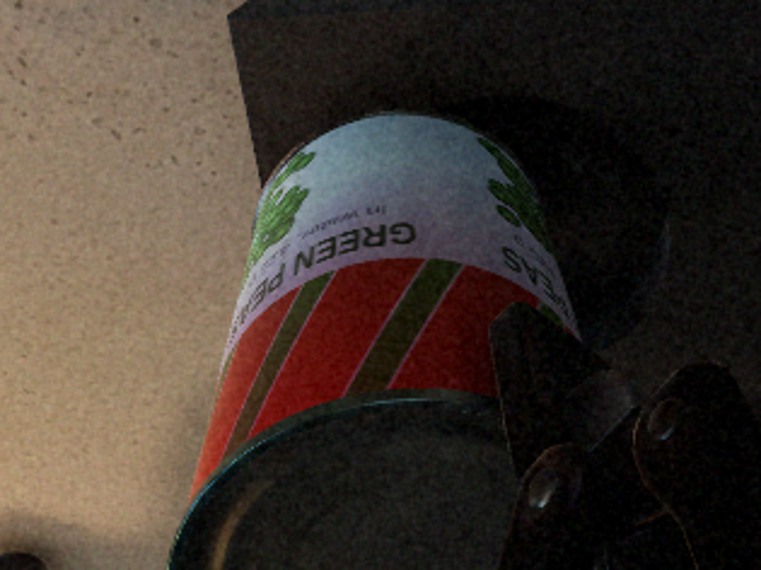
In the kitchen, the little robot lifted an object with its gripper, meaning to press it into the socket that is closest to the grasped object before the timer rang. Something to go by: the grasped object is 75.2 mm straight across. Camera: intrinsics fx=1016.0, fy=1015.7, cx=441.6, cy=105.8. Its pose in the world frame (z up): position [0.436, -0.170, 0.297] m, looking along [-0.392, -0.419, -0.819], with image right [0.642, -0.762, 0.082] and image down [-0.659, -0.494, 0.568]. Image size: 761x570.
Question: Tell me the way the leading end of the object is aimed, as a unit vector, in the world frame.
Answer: [-0.16, -0.17, -0.97]

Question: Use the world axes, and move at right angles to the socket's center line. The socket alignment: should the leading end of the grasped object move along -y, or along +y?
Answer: -y

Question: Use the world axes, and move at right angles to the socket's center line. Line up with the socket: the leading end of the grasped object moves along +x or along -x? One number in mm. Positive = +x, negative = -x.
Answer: 16.0

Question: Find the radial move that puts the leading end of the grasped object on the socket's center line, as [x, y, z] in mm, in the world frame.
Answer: [16.0, -21.1, 8.1]

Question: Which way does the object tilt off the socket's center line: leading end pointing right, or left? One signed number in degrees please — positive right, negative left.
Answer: -14

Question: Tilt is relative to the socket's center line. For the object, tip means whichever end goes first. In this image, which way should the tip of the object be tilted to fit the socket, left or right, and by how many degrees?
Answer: Right, 14 degrees

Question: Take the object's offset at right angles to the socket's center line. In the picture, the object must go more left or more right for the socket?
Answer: More right

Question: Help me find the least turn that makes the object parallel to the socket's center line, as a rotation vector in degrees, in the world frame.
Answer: [-11, -8, 3]
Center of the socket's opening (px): (514, 238)
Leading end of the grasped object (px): (400, 242)
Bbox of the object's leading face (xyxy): [253, 106, 546, 364]
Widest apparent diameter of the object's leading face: 294 px
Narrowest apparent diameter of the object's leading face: 258 px
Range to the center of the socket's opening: 27.1 cm
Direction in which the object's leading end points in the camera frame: [-0.05, -0.37, 0.93]
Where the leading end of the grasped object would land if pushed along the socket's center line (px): (412, 219)
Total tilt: 14°
